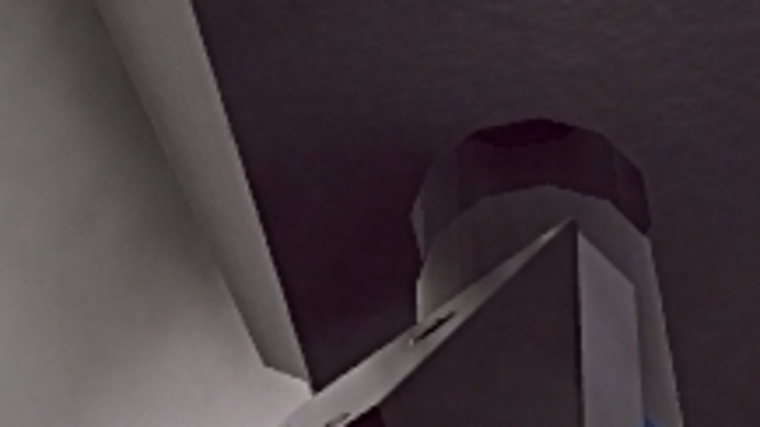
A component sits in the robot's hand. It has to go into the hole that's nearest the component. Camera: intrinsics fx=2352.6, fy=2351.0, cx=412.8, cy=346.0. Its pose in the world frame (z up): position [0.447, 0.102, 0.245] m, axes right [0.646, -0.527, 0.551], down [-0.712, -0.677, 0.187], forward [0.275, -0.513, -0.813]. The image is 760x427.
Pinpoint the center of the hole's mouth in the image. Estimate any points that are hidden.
(531, 218)
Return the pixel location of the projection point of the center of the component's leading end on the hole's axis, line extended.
(539, 310)
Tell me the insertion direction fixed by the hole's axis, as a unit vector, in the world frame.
[0.65, 0.03, -0.76]
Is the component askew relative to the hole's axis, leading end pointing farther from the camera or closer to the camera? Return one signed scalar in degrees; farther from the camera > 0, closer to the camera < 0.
3
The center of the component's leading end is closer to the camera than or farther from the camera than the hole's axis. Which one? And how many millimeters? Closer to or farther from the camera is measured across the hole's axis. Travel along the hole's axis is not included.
2.5 mm closer
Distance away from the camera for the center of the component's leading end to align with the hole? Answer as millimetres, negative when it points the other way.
2.5
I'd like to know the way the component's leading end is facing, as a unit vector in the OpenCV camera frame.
[-0.01, -0.58, 0.82]
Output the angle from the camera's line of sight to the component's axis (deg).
34
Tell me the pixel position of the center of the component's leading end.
(537, 286)
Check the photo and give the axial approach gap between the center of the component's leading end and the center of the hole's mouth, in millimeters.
12.9
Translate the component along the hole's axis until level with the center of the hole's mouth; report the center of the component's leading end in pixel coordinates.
(529, 195)
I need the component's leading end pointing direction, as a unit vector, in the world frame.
[0.63, -0.02, -0.78]
